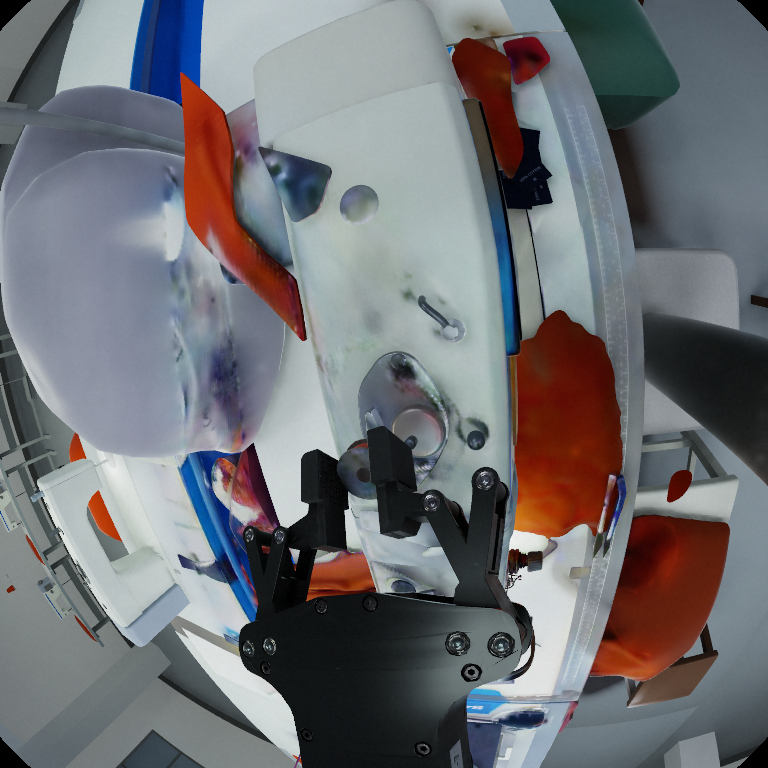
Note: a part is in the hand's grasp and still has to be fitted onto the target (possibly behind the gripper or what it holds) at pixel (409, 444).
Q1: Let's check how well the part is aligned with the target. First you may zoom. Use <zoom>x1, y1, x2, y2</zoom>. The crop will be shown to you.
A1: <zoom>300, 390, 440, 530</zoom>
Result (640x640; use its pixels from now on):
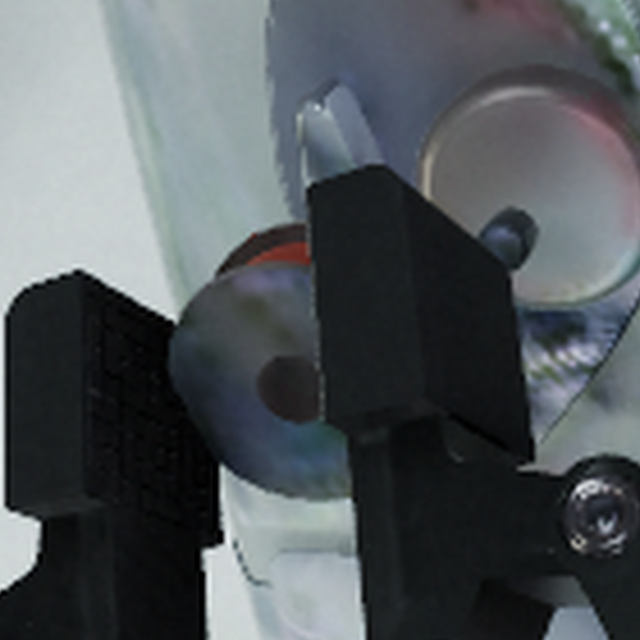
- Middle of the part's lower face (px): (329, 336)
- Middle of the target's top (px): (500, 250)
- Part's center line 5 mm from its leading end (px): (311, 366)
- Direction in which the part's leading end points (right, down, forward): [0.25, -0.28, 0.93]
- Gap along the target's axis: 34.9 mm
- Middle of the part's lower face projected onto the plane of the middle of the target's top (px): (452, 180)
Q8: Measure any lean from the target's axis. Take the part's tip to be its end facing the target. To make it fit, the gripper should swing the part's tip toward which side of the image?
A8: Right
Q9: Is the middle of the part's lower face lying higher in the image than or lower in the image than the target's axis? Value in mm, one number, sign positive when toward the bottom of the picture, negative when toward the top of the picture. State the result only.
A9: -7.0
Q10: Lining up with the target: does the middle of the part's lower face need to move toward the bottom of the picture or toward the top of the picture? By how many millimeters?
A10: Down, 7.0 mm
